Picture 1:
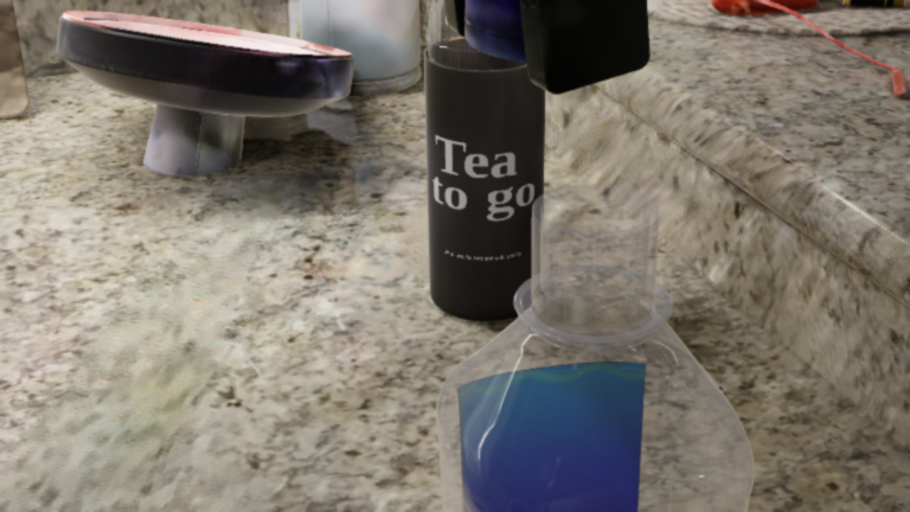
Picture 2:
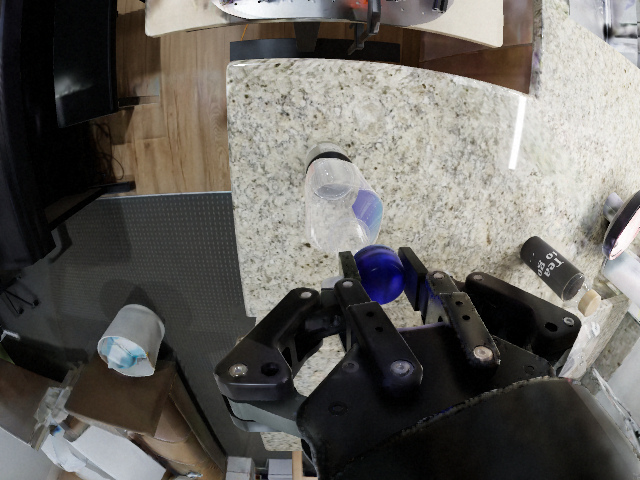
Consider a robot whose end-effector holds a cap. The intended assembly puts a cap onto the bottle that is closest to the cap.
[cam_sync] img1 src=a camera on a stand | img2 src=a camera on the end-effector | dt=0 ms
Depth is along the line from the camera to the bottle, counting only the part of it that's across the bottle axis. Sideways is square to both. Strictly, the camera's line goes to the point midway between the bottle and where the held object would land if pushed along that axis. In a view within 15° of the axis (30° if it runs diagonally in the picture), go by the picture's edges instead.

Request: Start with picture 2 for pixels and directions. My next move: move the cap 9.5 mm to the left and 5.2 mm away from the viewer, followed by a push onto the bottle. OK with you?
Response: Yes. It's already straight, so go ahead.
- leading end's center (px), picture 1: [545, 36]
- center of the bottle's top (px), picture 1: [595, 208]
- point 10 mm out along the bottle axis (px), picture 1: [597, 162]
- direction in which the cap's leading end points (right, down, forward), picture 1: [0.01, 0.89, 0.45]
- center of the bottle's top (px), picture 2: [353, 250]
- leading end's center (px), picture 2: [374, 266]
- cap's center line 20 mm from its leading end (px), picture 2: [382, 286]
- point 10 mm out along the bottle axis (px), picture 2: [355, 258]
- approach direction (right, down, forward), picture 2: [-0.05, -0.46, 0.89]
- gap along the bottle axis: 34.3 mm
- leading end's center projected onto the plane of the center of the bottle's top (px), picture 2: [364, 239]
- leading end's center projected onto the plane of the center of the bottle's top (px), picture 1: [543, 202]
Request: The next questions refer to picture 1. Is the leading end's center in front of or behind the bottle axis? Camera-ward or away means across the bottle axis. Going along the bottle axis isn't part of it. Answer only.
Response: behind
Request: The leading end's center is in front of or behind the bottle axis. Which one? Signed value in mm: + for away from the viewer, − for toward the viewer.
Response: +2.6
